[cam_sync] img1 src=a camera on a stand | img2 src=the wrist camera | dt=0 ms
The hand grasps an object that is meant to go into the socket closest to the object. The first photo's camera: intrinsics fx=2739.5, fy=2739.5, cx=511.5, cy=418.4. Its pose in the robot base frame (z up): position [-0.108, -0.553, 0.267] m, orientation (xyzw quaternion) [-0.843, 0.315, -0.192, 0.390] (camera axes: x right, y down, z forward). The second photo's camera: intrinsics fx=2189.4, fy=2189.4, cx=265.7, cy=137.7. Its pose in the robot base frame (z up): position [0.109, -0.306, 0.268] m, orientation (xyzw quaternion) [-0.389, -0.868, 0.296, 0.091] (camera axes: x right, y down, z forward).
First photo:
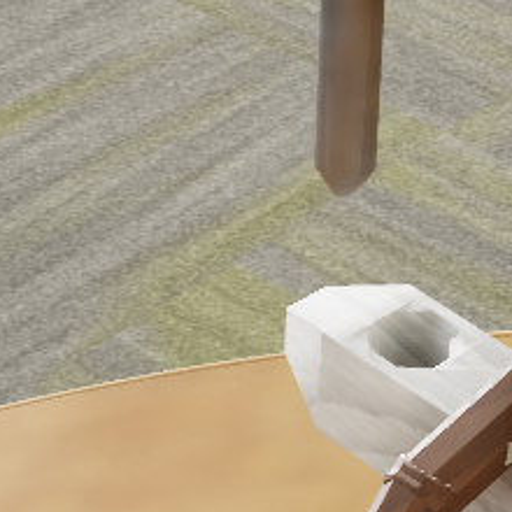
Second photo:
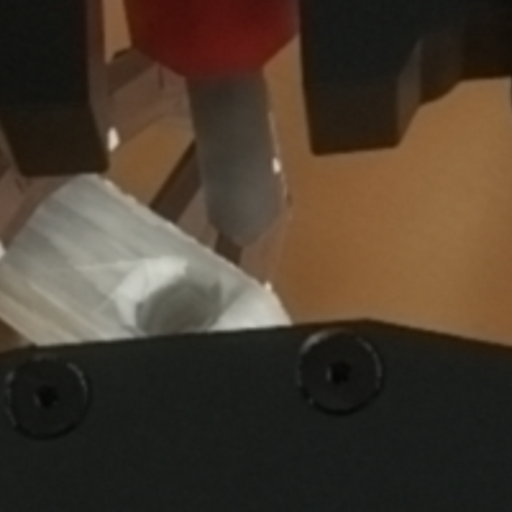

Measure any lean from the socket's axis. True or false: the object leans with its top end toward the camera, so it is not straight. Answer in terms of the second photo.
False

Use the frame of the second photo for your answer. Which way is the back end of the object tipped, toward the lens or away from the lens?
Away from the lens

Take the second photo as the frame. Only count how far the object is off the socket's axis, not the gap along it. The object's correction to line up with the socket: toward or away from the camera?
Away

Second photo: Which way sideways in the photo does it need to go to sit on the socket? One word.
left

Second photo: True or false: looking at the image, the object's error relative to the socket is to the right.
True
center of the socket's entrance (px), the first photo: [415, 339]
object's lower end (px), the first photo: [344, 191]
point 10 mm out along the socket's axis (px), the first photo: [420, 259]
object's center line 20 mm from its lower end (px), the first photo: [351, 24]
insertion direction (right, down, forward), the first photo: [-0.08, 0.78, 0.62]
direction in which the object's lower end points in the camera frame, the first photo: [-0.08, 0.73, 0.68]
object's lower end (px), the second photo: [246, 235]
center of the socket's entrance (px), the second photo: [169, 300]
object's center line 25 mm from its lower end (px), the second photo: [219, 34]
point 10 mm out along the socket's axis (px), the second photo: [157, 240]
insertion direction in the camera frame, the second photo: [0.07, 0.58, 0.81]
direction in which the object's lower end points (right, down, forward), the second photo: [0.08, 0.64, 0.76]
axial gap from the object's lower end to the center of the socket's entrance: 15.0 mm
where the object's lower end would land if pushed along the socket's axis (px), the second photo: [260, 327]
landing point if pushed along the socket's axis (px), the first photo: [338, 312]

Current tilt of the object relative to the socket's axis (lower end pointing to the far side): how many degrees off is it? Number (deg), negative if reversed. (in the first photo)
4

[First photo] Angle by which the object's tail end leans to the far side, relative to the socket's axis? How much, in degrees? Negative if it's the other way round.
-4

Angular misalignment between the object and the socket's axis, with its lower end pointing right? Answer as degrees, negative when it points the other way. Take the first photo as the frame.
0
